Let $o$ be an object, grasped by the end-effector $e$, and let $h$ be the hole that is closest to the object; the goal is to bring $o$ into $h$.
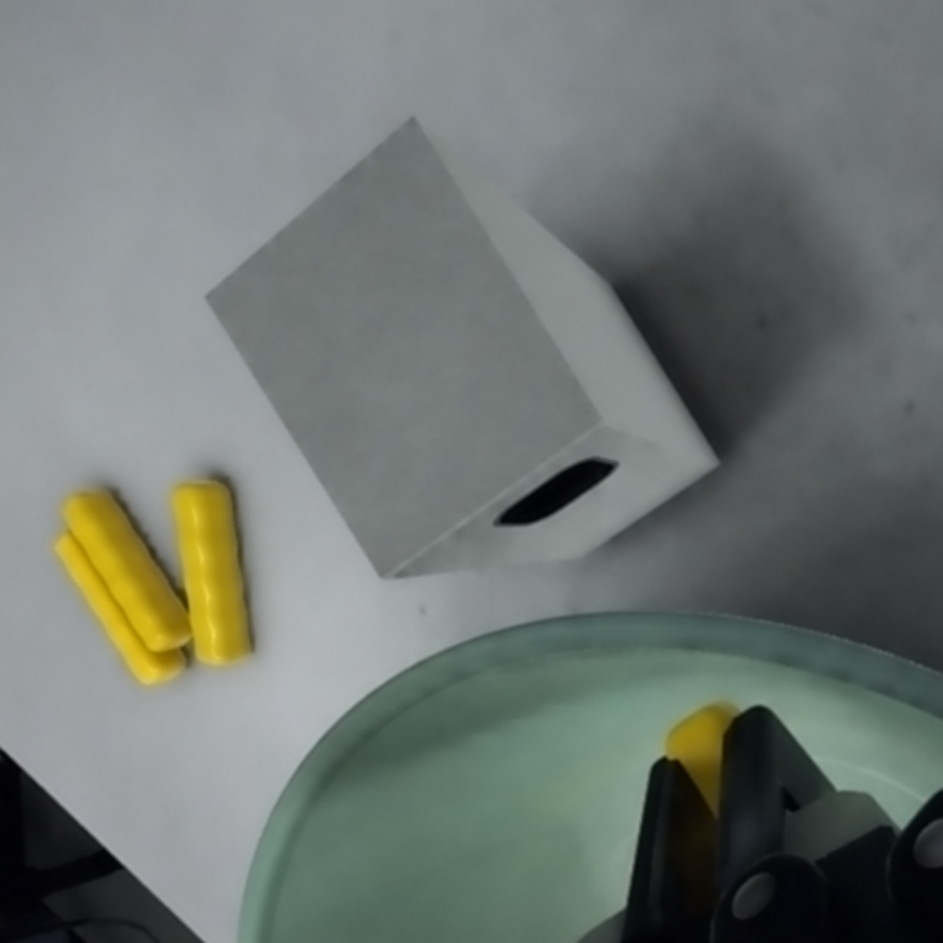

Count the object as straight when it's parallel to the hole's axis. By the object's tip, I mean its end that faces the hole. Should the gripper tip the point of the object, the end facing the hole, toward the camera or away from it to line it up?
Toward the camera
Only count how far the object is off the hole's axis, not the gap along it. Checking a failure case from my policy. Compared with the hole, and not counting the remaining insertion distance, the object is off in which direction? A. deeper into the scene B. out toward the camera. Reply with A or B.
B
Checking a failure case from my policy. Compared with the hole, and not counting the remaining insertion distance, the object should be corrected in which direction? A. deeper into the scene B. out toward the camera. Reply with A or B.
A
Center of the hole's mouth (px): (558, 493)
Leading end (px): (692, 714)
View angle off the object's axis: 87.7°
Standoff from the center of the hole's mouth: 39.1 mm
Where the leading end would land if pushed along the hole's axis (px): (553, 491)
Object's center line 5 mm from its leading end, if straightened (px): (710, 742)
